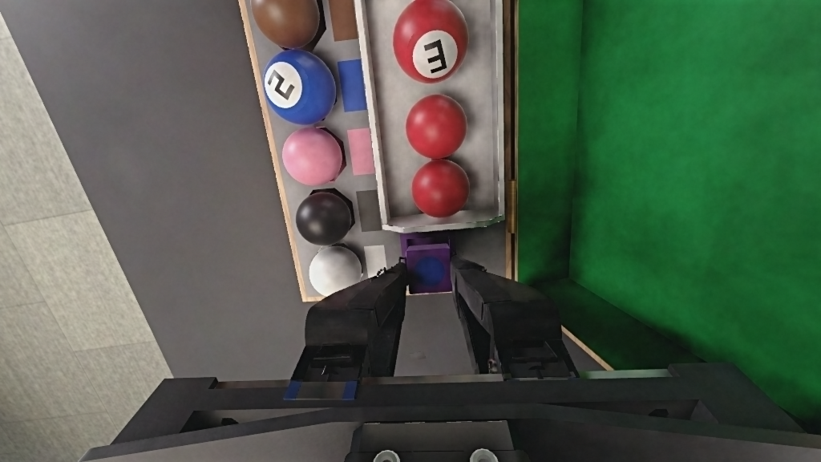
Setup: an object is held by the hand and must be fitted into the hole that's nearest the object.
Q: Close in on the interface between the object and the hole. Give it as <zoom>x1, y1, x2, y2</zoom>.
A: <zoom>390, 200, 490, 300</zoom>
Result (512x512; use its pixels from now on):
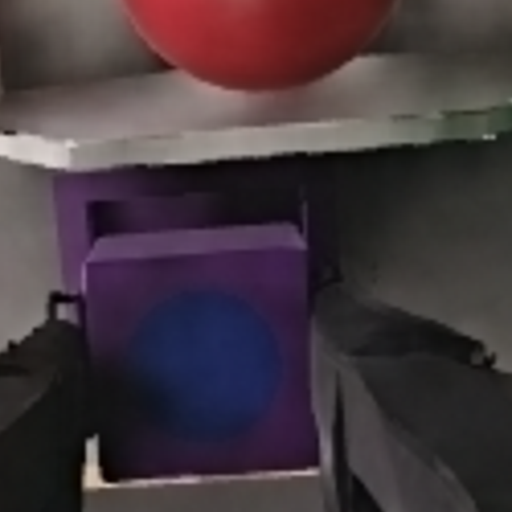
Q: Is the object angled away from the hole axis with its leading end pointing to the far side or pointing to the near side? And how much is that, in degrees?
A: 13° to the far side
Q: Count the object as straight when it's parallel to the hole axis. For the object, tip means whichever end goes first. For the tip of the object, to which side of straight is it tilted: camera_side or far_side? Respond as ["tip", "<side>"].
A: ["tip", "far_side"]
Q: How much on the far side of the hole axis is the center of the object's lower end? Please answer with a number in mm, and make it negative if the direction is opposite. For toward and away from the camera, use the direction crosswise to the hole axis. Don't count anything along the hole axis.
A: 0
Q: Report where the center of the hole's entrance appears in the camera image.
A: x=201, y=296
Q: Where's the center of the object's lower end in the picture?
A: x=203, y=327
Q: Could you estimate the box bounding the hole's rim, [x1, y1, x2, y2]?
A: [84, 187, 315, 400]
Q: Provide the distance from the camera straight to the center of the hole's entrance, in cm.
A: 19.0 cm
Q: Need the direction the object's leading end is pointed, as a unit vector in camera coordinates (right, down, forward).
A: [0.06, -0.07, 1.00]
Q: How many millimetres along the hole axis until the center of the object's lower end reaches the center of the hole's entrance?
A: 10 mm
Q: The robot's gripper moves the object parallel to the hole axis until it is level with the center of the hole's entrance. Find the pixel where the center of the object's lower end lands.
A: x=202, y=294
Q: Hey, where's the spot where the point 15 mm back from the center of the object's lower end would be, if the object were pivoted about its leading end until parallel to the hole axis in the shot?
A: x=204, y=385
